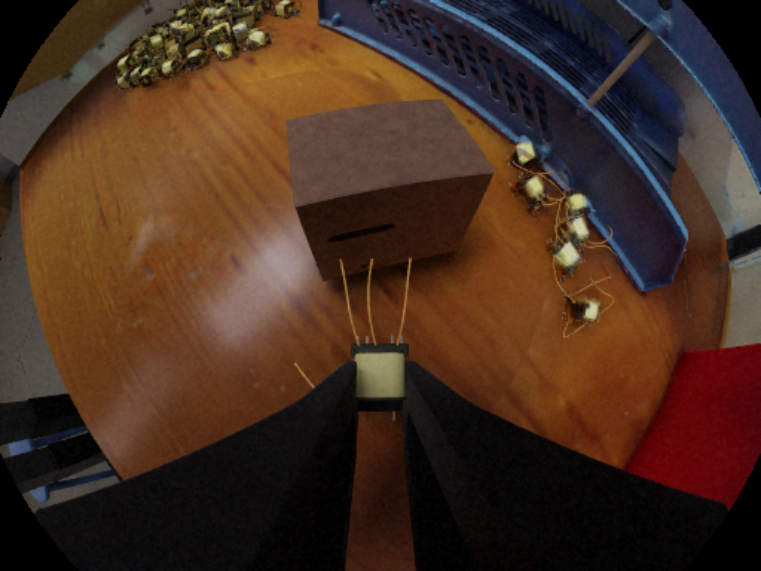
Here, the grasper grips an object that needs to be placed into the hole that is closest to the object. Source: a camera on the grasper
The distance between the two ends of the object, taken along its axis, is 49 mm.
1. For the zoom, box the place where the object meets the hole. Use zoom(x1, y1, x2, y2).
zoom(250, 210, 530, 490)
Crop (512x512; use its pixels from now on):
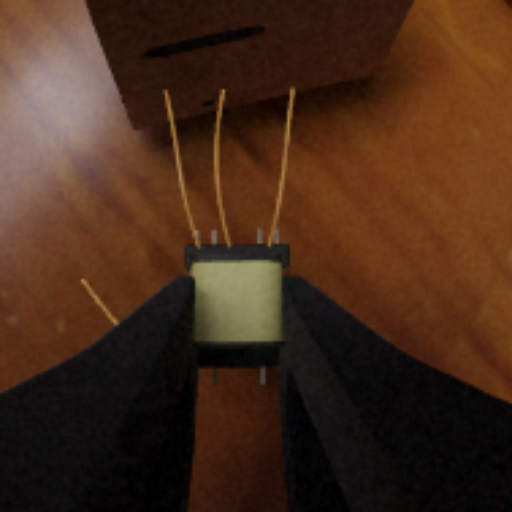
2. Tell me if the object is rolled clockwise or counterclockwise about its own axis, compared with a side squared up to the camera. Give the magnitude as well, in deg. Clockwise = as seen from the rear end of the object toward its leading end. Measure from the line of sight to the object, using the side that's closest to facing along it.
Counterclockwise, 2°
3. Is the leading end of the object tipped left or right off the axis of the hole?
Right
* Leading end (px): [229, 89]
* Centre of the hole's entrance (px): [203, 42]
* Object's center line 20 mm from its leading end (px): [229, 202]
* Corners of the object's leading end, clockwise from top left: [166, 89], [292, 87], [291, 89], [167, 91]
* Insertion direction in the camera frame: [-0.26, -0.89, 0.38]
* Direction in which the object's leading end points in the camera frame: [-0.01, -0.93, 0.37]
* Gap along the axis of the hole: 10.7 mm
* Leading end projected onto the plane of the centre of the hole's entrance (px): [214, 39]
